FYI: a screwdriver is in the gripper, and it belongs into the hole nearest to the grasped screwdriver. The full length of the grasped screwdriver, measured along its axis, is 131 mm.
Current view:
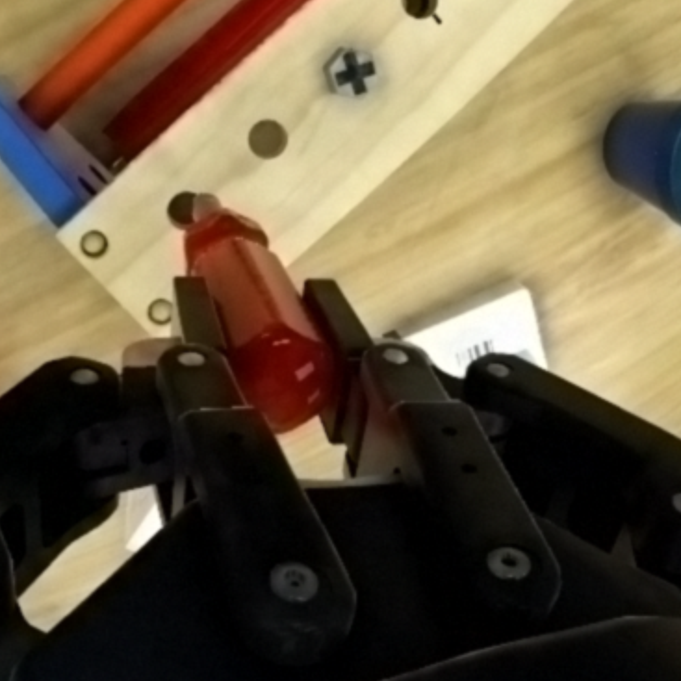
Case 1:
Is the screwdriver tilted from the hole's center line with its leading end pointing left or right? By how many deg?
3° left
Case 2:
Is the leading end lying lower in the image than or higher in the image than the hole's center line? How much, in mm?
8.3 mm higher
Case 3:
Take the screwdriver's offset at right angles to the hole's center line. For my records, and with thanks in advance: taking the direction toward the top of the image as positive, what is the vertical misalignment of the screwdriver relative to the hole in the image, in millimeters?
+8.3 mm
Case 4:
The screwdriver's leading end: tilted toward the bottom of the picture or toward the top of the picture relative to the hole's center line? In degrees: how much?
5° up
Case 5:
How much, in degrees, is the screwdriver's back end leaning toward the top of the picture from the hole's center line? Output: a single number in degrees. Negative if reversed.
-5
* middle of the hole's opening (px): [187, 211]
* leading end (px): [202, 198]
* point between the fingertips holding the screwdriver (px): [251, 314]
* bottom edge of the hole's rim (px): [186, 230]
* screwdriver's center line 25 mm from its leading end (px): [211, 219]
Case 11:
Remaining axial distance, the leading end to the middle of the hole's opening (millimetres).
Hard to tell from nearly end-on: roughly 0 to 26 mm. A side view would settle it.
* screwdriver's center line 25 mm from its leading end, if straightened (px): [206, 213]
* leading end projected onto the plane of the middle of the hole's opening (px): [199, 189]
